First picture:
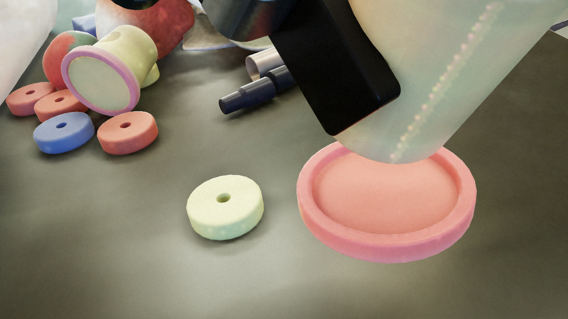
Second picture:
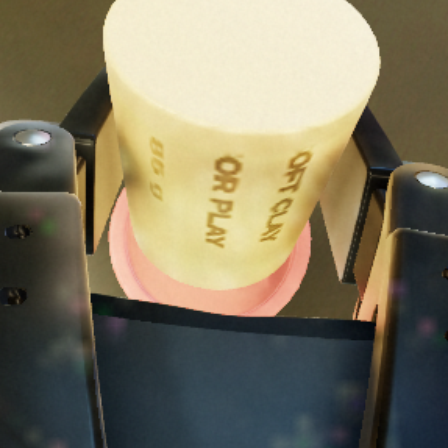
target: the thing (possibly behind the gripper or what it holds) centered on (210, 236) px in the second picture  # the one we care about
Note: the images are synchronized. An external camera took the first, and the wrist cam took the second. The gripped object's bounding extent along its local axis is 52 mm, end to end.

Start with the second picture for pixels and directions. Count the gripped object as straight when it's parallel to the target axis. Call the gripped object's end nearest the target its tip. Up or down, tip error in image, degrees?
Down 23°

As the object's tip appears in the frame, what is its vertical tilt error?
Tip tilted down

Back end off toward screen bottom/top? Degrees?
Toward screen top, 23°

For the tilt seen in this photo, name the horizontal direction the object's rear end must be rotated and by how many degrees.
Left, 3°

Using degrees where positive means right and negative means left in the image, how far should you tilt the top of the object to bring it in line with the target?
-3°

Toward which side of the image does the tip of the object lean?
Left
